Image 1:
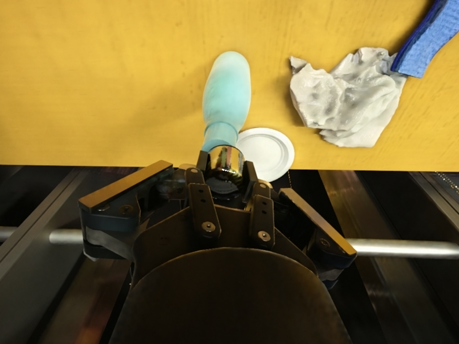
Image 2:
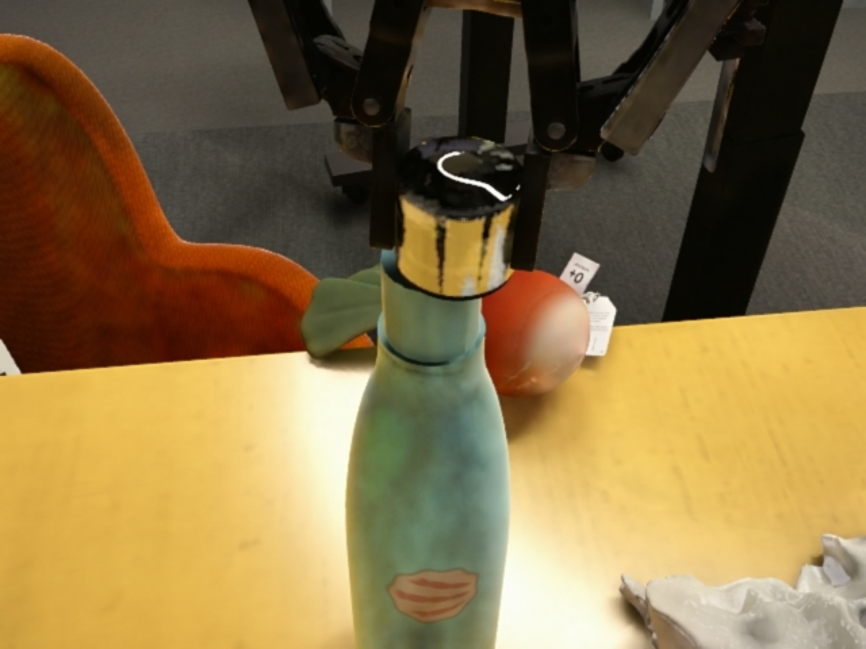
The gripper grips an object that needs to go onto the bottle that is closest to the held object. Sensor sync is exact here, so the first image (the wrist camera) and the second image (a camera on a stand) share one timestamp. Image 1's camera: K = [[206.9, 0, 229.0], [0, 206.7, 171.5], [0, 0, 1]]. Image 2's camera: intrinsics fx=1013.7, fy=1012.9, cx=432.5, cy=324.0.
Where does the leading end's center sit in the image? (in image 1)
(225, 160)

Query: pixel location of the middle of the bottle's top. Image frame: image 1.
(218, 154)

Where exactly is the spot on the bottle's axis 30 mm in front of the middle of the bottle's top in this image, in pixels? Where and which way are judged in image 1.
(214, 175)

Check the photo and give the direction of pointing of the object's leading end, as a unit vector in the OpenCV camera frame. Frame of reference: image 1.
[0.05, -0.66, 0.75]

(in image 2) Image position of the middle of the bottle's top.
(432, 257)

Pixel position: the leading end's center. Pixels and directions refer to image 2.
(455, 260)

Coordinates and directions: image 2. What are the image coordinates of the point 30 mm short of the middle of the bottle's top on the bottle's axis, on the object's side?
(433, 179)

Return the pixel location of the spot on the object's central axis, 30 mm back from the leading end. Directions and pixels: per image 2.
(459, 181)

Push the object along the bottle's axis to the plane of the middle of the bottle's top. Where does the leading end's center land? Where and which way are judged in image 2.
(455, 266)

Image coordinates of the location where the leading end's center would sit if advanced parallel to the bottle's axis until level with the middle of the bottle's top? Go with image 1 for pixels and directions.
(225, 158)

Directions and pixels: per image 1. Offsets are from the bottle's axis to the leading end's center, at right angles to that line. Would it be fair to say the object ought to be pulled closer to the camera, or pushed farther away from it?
pulled

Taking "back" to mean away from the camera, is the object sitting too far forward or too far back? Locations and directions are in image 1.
too far back

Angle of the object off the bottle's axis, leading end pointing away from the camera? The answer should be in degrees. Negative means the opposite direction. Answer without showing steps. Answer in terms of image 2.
0

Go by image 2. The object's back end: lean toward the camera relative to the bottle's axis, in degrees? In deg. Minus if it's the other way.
0
